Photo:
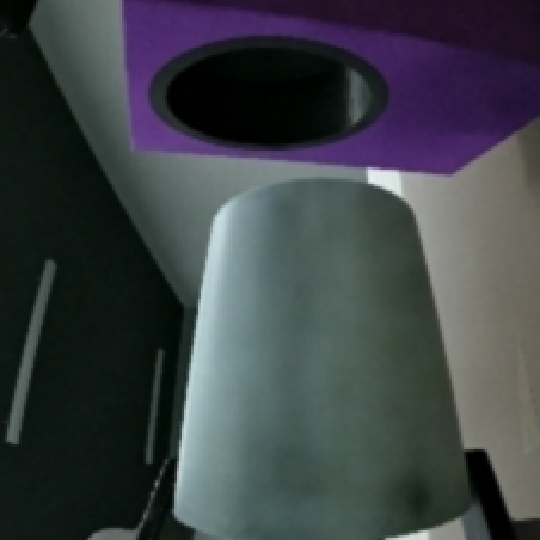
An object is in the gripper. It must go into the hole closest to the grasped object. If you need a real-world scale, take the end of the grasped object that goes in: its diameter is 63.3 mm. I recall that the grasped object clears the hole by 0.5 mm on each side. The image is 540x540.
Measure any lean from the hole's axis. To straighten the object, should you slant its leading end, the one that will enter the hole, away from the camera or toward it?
toward

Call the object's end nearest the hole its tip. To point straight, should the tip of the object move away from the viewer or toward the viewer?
toward

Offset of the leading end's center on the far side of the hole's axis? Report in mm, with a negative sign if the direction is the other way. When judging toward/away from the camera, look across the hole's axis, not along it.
-0.6
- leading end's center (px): x=314, y=213
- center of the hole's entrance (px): x=268, y=104
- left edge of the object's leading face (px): x=222, y=214
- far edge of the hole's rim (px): x=272, y=144
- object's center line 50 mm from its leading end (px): x=319, y=389
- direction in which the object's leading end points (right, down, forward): [-0.02, -0.92, 0.39]
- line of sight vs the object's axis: 68.6°
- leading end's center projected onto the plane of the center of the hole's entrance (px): x=311, y=103
